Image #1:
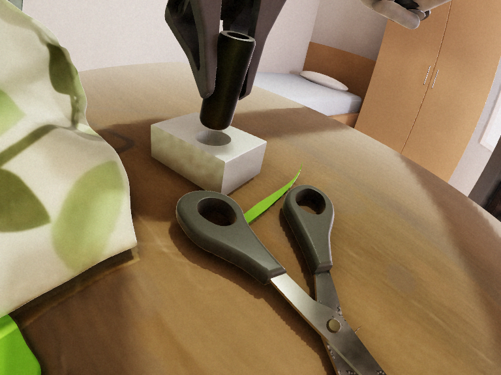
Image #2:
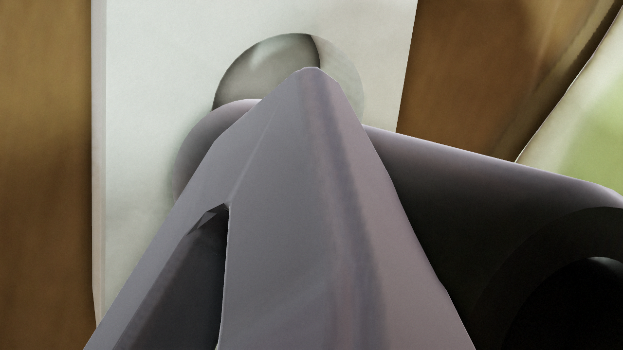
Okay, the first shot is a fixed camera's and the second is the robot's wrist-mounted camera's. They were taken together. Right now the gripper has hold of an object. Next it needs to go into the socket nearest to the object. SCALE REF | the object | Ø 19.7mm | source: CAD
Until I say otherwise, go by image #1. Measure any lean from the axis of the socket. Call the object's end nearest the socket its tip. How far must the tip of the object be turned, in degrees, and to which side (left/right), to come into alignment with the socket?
5 degrees, right
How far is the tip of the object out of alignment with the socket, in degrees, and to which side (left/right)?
5 degrees, left
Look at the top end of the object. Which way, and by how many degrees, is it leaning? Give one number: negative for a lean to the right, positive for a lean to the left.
-5°
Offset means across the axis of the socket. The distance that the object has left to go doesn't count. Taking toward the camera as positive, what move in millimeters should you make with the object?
9.7 mm
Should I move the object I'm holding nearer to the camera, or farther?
I should move it nearer.
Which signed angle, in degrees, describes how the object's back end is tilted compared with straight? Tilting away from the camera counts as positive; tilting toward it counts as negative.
-12°
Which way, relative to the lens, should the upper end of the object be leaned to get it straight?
Away from the lens
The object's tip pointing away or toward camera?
away
